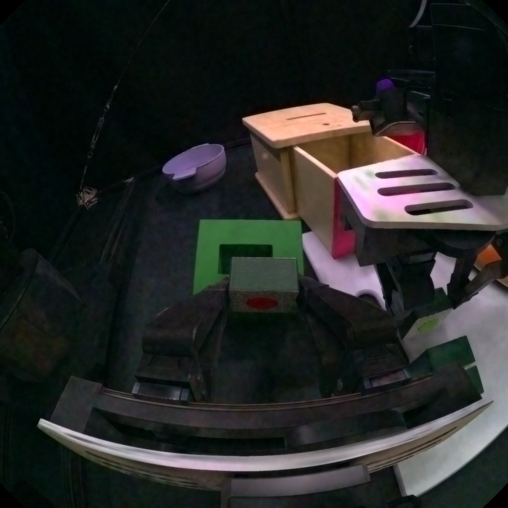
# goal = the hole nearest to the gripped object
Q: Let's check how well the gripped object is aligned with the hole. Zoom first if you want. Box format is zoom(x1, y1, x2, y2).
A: zoom(170, 180, 370, 380)
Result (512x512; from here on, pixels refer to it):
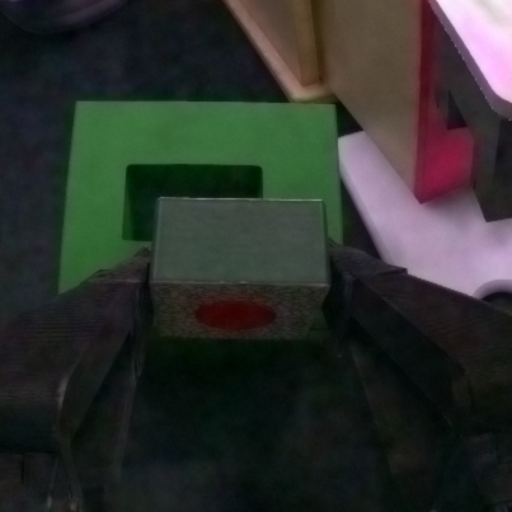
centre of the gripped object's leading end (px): (232, 300)
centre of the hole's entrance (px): (193, 202)
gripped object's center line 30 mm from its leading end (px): (236, 252)
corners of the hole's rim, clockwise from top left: (126, 163), (262, 165), (263, 244), (121, 241)
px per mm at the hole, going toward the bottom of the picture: 3.5
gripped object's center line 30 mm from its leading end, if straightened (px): (236, 281)
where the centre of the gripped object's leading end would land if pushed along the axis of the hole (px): (232, 301)
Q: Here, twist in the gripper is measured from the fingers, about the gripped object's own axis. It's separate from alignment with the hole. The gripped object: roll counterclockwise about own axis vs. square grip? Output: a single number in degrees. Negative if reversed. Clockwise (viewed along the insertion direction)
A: -2.3
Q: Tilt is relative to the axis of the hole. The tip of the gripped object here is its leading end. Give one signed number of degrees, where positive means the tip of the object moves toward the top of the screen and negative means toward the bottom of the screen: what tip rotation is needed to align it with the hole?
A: 12.3
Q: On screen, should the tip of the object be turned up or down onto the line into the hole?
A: up
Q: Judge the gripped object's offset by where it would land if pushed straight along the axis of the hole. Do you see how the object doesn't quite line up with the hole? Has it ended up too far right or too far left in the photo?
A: It's ended up too far right.
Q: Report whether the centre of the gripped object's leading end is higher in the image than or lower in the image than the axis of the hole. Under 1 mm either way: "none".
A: lower
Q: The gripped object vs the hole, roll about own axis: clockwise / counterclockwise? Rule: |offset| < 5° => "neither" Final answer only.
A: neither
